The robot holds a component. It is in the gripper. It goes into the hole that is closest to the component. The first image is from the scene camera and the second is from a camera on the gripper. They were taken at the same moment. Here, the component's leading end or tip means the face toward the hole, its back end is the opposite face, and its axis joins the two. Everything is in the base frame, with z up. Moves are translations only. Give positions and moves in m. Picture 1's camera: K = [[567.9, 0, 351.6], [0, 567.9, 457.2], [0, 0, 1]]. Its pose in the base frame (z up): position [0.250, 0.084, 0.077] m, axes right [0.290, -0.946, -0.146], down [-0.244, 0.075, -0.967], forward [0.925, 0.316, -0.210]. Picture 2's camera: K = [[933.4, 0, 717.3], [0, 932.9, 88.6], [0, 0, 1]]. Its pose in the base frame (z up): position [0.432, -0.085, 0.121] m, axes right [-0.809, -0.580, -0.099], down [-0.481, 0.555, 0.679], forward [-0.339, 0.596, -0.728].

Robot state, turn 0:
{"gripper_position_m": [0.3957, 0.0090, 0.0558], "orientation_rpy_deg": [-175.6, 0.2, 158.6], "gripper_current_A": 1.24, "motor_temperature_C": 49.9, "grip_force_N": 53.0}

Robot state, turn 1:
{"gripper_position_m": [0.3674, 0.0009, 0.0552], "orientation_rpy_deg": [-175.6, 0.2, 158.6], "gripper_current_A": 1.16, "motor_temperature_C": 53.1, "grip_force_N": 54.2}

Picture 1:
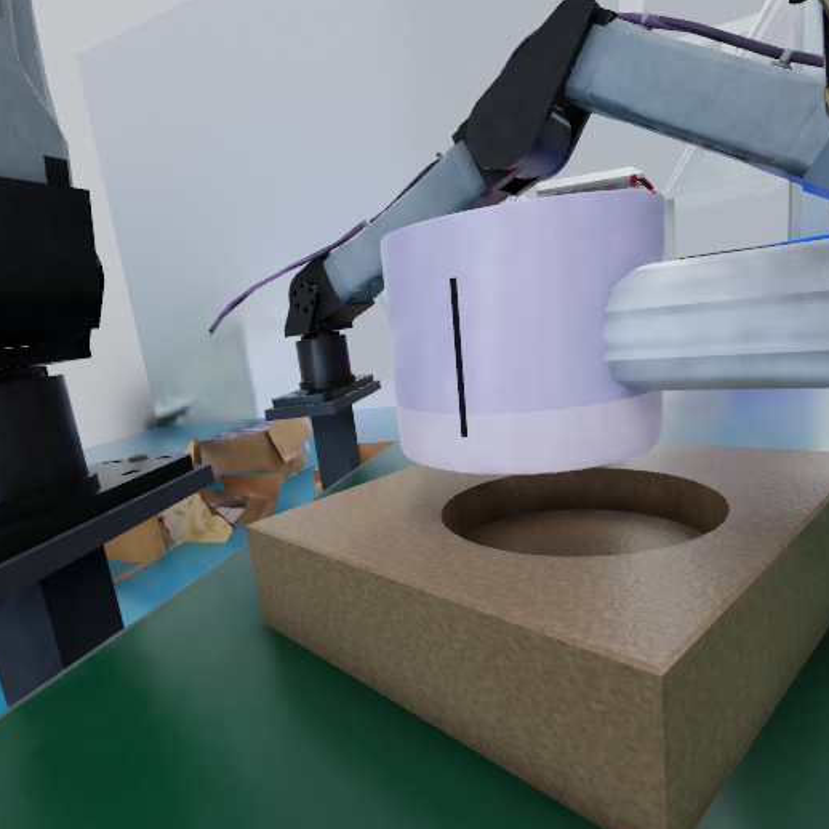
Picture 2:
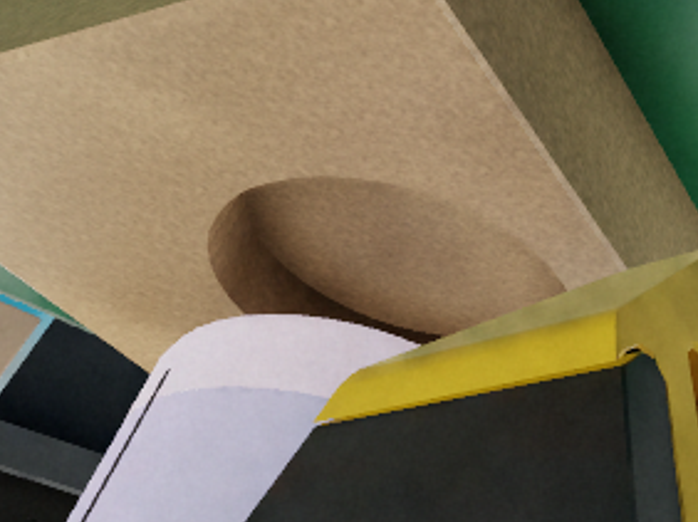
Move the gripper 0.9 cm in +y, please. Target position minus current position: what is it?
[0.0000, 0.0090, 0.0000]
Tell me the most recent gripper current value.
1.16 A
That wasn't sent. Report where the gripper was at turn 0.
[0.3957, 0.0090, 0.0558]
